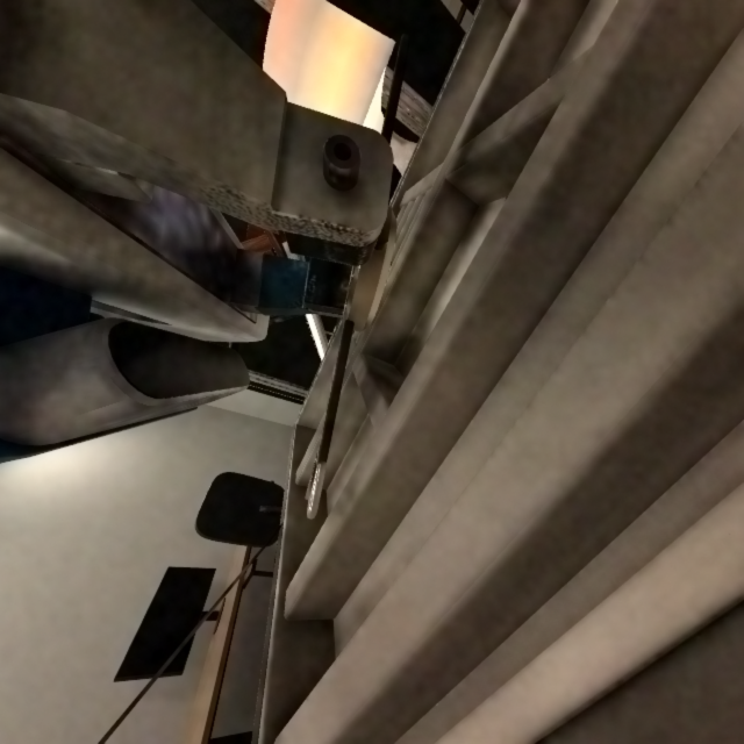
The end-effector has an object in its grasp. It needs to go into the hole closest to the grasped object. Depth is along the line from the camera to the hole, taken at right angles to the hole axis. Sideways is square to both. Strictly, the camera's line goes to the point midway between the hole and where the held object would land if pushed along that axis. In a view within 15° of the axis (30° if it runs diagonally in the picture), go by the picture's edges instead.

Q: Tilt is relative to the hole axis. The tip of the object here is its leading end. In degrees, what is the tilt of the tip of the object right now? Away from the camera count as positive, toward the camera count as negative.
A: -6°
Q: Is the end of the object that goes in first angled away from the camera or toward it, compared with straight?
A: toward
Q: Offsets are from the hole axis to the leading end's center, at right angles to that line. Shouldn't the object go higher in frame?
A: Yes
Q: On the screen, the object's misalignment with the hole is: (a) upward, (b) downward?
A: (b) downward
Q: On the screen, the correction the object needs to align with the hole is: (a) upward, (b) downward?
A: (a) upward
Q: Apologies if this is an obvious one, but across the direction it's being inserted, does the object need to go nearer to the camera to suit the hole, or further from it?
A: nearer
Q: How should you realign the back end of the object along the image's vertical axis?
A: Tilt it up
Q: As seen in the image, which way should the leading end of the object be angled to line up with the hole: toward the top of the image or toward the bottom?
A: bottom
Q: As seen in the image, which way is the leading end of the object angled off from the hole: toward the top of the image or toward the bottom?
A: top
